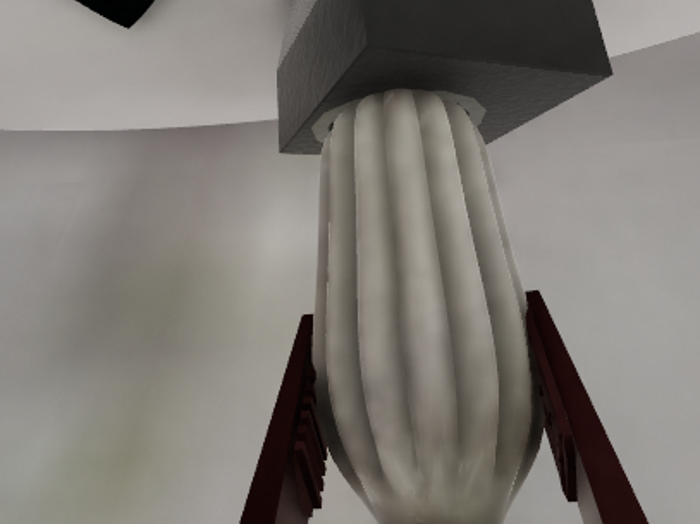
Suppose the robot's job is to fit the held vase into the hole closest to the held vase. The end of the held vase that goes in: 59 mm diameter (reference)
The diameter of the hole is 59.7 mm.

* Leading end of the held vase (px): [399, 127]
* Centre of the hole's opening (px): [398, 125]
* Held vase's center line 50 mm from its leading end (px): [412, 253]
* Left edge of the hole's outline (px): [328, 133]
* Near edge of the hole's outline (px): [394, 98]
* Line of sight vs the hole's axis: 70.4 deg
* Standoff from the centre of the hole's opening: 0.0096 m
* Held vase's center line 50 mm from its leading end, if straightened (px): [415, 266]
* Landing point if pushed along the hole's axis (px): [396, 104]

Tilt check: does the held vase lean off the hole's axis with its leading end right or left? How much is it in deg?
Right, 0.5 deg

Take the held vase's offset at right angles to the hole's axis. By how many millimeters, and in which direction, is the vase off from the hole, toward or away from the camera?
24.4 mm toward the camera

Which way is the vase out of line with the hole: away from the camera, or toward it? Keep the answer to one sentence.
It is out of line toward the camera.

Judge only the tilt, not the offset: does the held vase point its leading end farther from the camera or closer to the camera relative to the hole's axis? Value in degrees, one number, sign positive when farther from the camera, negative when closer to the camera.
+18.7

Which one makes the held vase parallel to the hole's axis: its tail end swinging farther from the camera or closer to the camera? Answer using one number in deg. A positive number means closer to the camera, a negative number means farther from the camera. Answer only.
-18.7
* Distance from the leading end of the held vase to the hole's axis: 0.0244 m
